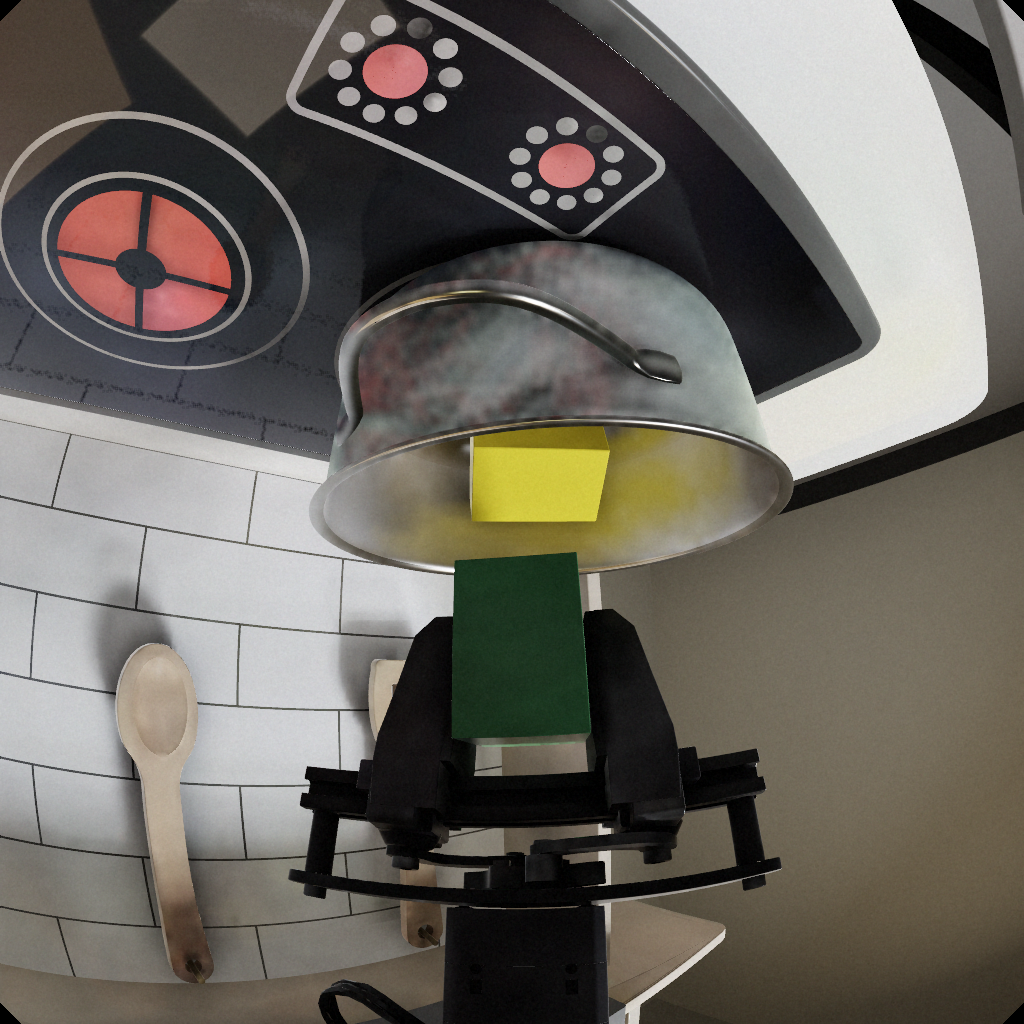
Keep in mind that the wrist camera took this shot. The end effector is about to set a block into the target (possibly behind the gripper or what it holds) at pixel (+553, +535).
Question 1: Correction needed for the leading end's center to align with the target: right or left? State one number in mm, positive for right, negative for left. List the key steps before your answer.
Leading end at x=522, y=588, target at x=553, y=535
Gap along the axis ≈ 13.7 mm
Pushed straight in, it lands at x=520, y=534
Its miss has a component of 32.4 px left
Scale that way ≈ 3.93 px/mm
Offset = 32.4 / 3.93 = 8.2 mm
Final answer: 8.2

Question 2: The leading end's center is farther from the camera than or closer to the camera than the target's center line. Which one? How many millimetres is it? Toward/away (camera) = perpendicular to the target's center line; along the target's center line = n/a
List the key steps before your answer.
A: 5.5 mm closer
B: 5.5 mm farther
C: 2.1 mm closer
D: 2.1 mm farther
Leading end at x=522, y=588, target at x=553, y=535
Gap along the axis ≈ 13.7 mm
Pushed straight in, it lands at x=520, y=534
Its miss has a component of 2.2 px closer to the camera
Scale that way ≈ 1.04 px/mm
Offset = 2.2 / 1.04 = 2.1 mm
Final answer: C

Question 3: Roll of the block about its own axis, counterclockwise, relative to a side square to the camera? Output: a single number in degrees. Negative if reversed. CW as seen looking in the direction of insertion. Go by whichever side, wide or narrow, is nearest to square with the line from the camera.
4

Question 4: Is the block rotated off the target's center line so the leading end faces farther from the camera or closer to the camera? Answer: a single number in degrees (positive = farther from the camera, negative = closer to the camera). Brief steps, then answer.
If it were straight, the block would be seen about 81° from end-on
It's seen about 69° from end-on
Its tail end leans 81 - 69 = 12° closer to the camera, so its leading end points farther from the camera
Final answer: 12
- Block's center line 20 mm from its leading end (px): x=525, y=667
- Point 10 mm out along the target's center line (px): x=555, y=573
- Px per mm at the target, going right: 3.9
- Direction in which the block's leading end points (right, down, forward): [-0.03, -0.86, 0.50]
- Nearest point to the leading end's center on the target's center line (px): x=556, y=587
